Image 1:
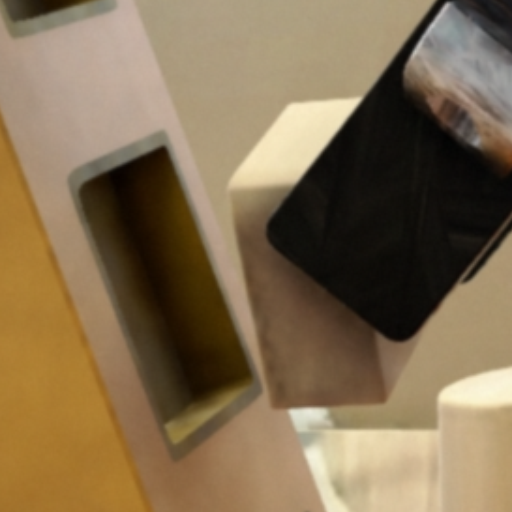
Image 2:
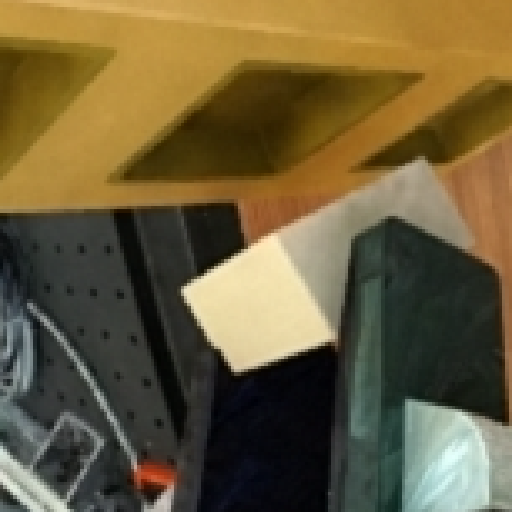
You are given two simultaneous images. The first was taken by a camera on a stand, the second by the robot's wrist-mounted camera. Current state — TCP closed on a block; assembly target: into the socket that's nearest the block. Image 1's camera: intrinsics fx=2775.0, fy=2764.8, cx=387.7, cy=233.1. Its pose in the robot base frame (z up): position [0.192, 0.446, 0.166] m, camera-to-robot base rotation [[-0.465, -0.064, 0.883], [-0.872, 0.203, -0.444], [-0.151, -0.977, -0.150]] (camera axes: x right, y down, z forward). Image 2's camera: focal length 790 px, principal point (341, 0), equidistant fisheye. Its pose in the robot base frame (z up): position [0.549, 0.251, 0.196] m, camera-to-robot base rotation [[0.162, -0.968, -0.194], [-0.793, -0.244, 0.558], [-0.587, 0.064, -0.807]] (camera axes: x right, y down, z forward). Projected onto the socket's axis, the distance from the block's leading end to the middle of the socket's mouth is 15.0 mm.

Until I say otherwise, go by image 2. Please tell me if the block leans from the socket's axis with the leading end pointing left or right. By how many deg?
9 deg left

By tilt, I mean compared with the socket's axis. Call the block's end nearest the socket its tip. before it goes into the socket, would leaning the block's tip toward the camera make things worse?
yes

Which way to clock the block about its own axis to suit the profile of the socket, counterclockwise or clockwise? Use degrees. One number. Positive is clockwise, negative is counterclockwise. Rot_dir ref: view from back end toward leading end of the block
+11

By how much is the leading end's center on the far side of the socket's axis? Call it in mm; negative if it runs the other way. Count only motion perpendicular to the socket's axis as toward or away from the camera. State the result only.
+0.3

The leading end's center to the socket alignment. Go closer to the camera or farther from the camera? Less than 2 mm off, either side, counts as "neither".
neither

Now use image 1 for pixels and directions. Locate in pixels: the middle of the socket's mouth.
(169, 289)

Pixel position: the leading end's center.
(277, 254)

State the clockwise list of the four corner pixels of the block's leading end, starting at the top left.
(286, 102), (328, 317), (268, 413), (221, 183)

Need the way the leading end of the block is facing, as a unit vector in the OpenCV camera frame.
[-0.96, 0.08, 0.26]

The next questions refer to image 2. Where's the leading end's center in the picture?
(297, 226)

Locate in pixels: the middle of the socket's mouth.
(264, 131)

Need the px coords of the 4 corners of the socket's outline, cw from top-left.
(113, 180), (246, 68), (413, 79), (276, 174)

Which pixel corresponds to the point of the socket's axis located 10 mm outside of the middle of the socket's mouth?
(286, 193)

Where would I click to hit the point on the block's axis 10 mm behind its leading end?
(332, 287)

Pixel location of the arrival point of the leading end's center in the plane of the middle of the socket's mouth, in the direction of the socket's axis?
(264, 132)

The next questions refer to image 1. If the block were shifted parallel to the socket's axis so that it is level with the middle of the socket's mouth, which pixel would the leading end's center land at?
(169, 291)
